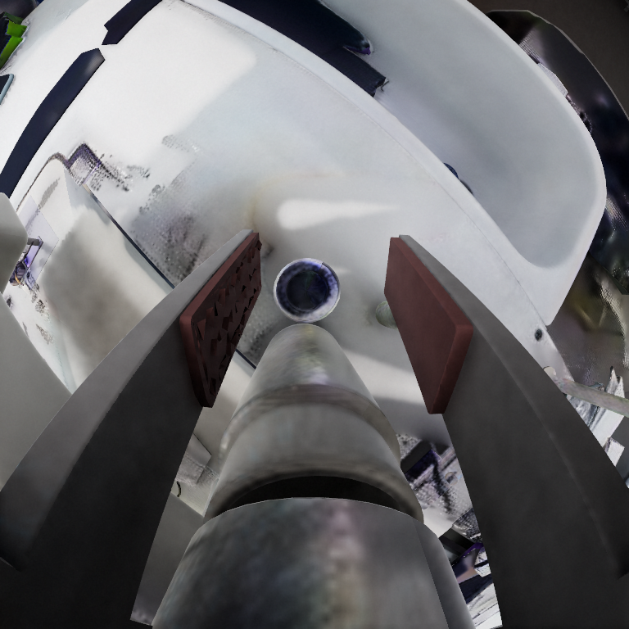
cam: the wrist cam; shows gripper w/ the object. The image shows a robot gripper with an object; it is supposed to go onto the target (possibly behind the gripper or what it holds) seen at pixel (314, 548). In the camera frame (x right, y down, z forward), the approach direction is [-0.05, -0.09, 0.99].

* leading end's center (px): (315, 583)
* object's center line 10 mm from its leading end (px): (314, 615)
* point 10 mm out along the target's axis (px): (317, 579)
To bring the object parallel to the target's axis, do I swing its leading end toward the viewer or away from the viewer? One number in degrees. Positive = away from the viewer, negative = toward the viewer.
+2
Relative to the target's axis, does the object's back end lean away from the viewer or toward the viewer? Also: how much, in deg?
away, 2°
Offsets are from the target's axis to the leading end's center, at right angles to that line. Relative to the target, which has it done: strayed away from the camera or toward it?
away
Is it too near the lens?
No
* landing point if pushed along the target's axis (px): (314, 571)
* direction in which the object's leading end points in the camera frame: [0.02, -0.13, 0.99]
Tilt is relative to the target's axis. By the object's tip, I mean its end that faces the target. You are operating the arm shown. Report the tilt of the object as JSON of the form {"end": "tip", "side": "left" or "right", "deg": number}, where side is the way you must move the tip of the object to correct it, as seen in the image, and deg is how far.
{"end": "tip", "side": "left", "deg": 4}
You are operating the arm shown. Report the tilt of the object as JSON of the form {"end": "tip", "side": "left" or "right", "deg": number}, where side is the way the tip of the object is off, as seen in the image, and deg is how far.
{"end": "tip", "side": "right", "deg": 4}
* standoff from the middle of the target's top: 4.1 mm
